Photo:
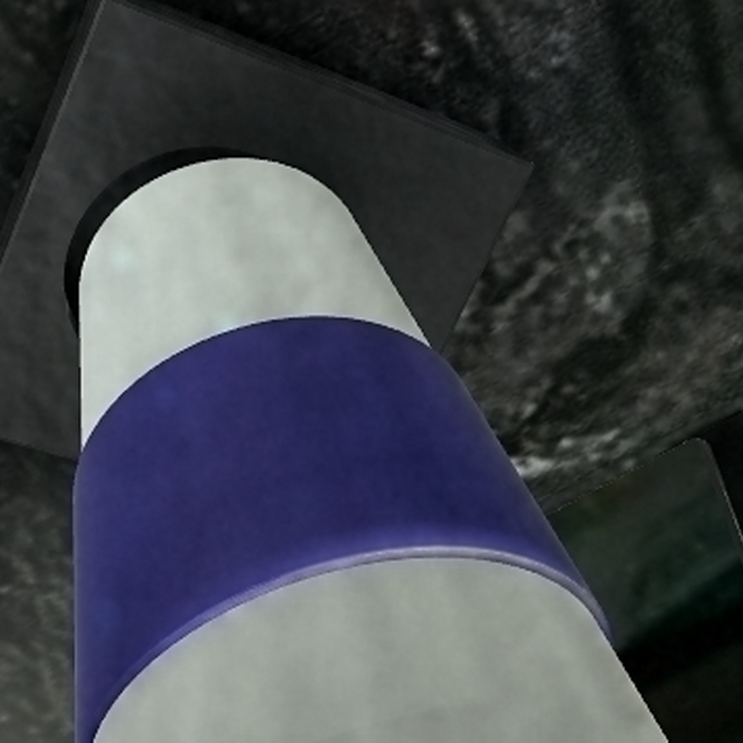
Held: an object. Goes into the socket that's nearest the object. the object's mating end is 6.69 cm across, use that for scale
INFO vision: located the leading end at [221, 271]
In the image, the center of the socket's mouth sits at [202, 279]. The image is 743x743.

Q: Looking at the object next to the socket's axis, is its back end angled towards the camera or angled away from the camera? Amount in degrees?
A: away, 16°
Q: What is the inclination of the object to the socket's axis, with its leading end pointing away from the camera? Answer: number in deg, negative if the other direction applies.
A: -16
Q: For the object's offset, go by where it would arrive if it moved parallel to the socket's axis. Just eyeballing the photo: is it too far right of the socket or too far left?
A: It's too far right.
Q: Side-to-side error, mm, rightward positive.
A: 4.8 mm
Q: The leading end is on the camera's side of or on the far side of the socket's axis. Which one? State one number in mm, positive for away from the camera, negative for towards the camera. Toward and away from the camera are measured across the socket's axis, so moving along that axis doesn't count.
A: -10.0
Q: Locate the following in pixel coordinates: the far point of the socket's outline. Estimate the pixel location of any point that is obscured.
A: [249, 391]
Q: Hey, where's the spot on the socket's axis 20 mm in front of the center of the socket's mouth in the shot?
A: [214, 310]
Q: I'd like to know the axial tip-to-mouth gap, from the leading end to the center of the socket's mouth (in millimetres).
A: 23.6 mm
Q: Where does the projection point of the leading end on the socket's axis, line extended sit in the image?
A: [217, 316]
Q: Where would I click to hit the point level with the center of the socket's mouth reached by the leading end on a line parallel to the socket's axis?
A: [206, 237]
